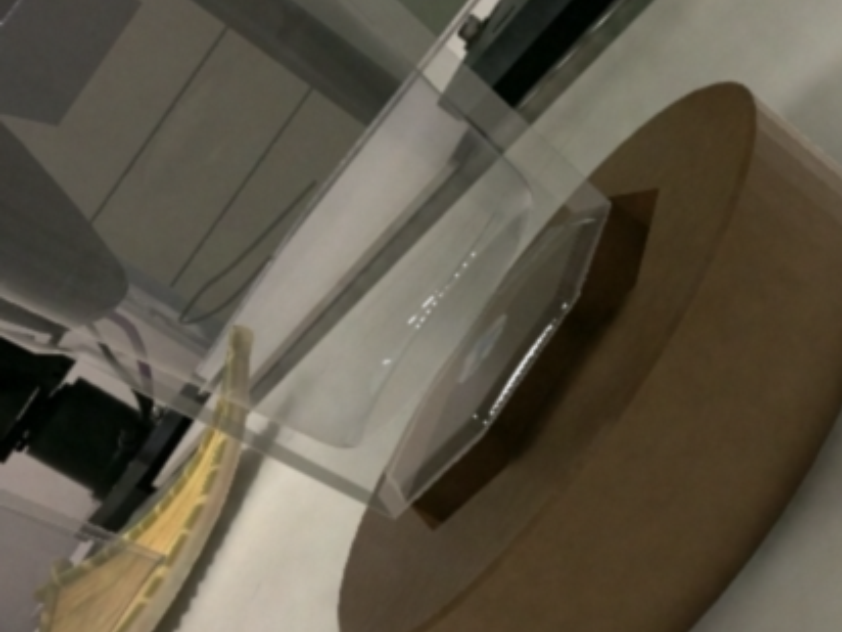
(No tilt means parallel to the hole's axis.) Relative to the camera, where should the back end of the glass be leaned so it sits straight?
Toward the camera
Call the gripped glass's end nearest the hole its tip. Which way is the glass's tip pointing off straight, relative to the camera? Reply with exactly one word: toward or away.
toward
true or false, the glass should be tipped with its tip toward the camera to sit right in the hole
false
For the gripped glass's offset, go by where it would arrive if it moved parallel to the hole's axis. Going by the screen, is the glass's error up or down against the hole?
The error is down on the screen.
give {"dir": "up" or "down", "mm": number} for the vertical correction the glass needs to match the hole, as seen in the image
{"dir": "up", "mm": 3.1}
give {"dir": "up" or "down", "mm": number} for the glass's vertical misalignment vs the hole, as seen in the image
{"dir": "down", "mm": 3.1}
